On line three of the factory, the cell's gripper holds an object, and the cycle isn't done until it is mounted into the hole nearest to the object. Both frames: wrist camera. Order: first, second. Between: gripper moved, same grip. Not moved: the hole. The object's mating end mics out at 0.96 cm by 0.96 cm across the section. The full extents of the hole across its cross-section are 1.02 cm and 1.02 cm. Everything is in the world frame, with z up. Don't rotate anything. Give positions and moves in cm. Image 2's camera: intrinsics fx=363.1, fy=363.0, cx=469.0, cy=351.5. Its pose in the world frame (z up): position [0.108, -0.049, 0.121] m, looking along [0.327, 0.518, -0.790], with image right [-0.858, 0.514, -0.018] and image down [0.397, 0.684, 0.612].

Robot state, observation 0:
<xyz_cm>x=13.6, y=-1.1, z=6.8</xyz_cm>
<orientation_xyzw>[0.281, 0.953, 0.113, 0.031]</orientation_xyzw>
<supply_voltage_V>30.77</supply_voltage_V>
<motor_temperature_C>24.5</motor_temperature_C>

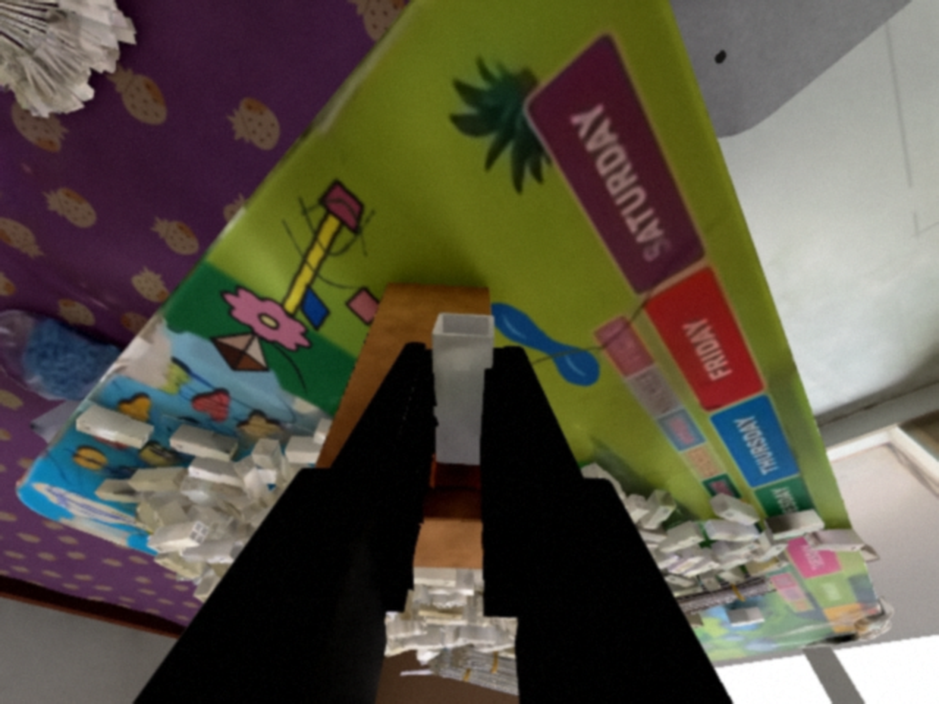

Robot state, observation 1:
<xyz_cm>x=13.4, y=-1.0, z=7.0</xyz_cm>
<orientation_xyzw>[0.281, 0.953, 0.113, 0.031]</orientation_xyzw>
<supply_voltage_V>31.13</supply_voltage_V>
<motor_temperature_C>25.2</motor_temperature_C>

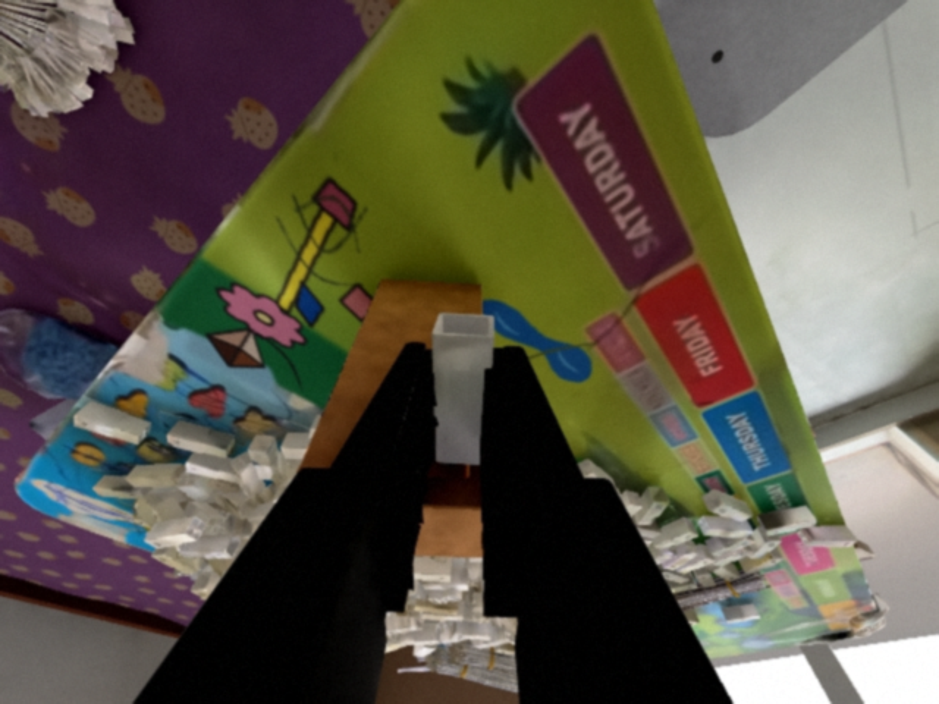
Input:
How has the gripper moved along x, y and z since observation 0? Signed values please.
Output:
x=-0.2, y=0.1, z=0.2
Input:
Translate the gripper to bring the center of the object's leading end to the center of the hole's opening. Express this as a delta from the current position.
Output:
x=0.4, y=0.1, z=0.0
